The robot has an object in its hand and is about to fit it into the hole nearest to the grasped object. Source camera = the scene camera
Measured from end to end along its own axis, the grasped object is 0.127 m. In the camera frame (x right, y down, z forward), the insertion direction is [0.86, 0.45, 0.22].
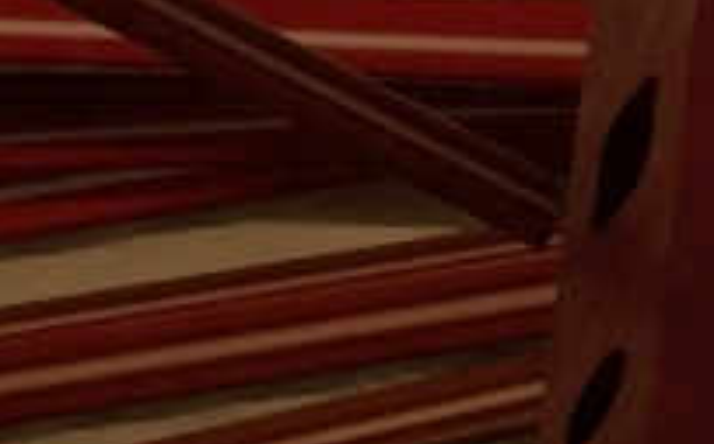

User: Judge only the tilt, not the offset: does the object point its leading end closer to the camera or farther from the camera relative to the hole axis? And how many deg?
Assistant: 0.5° farther
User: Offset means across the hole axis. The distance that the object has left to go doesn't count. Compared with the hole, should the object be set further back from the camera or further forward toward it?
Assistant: Further forward
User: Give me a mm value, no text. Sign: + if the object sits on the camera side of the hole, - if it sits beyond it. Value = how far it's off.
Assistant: -1.1
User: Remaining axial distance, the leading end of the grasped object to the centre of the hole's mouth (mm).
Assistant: 1.9 mm
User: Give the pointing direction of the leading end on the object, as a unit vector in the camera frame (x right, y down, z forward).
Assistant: [0.86, 0.45, 0.23]
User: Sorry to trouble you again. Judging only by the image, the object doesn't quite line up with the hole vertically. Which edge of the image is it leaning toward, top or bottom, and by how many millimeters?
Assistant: Bottom, 5.0 mm
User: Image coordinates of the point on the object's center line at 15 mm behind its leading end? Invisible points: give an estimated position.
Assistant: (318,95)
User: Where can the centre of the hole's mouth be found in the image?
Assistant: (625,152)
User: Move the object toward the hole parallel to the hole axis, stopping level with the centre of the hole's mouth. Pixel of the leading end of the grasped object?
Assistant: (579,229)
